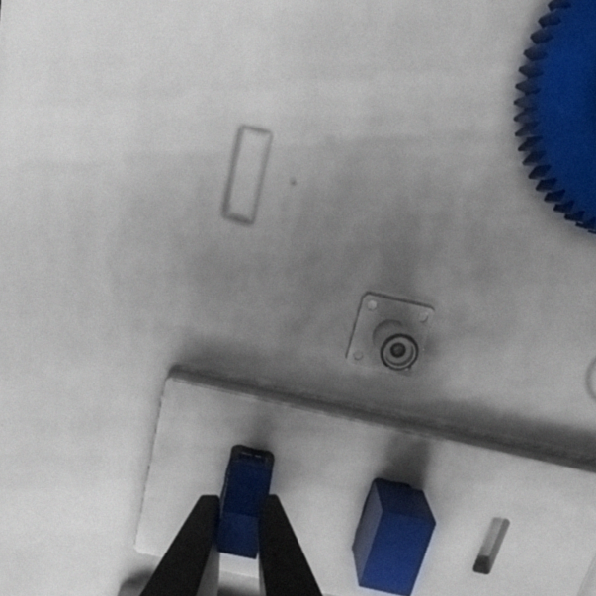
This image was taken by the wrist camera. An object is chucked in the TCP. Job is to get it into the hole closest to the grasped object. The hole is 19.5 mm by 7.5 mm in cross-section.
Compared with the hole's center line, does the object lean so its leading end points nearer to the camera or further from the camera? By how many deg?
further, 4.4 degrees
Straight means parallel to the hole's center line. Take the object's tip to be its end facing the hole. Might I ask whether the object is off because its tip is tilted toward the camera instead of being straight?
No
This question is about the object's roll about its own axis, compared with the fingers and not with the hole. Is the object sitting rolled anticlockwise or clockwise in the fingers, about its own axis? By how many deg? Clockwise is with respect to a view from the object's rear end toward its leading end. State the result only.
clockwise, 11.7 degrees
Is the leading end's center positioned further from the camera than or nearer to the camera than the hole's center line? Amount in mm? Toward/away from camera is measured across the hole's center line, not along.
0 mm
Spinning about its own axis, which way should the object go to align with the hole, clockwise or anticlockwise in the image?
It should go clockwise.
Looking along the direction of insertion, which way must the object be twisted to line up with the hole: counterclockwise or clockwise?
clockwise
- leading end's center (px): (245, 489)
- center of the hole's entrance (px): (244, 488)
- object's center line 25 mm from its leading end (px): (239, 532)
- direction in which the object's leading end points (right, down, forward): [0.05, -0.27, 0.96]
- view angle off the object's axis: 22.0 degrees
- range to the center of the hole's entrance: 17.6 cm
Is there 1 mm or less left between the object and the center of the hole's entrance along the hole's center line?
yes
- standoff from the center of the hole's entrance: 1 mm
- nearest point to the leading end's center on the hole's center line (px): (244, 490)
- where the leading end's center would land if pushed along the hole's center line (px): (245, 487)
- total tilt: 4.4 degrees
